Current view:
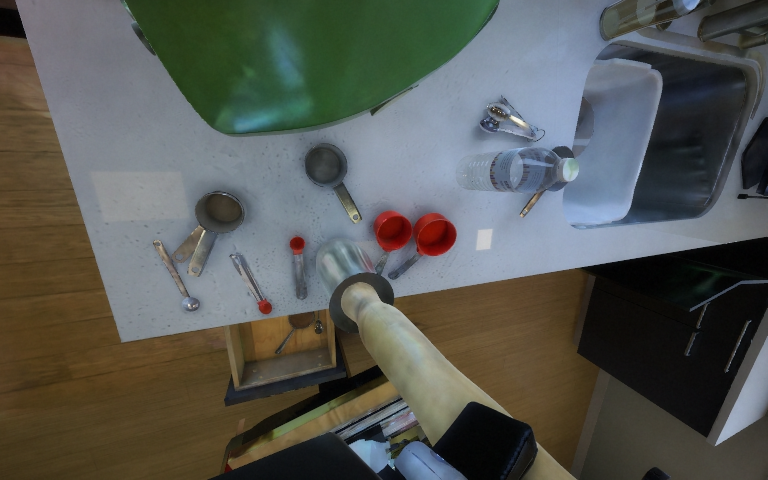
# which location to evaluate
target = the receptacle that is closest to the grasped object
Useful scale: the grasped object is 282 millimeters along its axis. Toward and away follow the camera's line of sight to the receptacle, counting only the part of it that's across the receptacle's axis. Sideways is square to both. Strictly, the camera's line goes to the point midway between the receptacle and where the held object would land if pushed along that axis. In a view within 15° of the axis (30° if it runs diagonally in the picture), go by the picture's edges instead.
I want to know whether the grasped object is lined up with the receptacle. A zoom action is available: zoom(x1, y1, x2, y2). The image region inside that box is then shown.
zoom(260, 250, 480, 470)
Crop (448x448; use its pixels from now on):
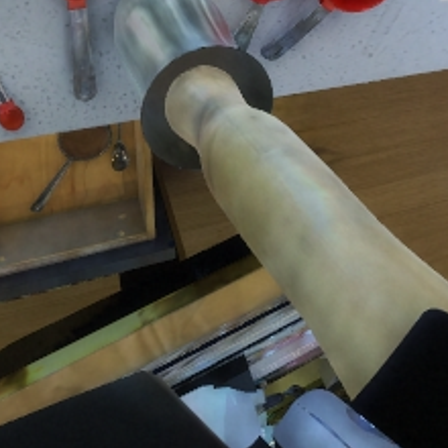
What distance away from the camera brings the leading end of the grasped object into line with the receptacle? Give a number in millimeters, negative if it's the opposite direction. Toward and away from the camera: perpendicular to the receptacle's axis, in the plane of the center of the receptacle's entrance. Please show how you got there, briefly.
Leading end at (202, 102), receptacle at (209, 109)
Gap along the axis ≈ 9.3 mm
Pushed straight in, it lands at (198, 95)
Its miss has a component of 17.6 px nearer to the camera
Scale that way ≈ 1.48 px/mm
Offset = 17.6 / 1.48 = 11.9 mm
So: 11.9
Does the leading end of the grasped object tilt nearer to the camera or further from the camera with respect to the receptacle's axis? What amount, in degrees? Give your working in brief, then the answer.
If it were straight, the grasped object would be seen about 32° from end-on
It's seen about 18° from end-on
Its back end leans 32 - 18 = 14° nearer to the camera, so its leading end points further from the camera
So: 14 deg further
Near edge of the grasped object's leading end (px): (184, 71)
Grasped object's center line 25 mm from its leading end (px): (212, 114)
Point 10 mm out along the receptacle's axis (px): (213, 117)
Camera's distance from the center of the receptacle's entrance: 32.4 cm
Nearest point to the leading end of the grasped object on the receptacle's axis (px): (213, 117)
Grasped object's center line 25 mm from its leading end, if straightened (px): (214, 125)
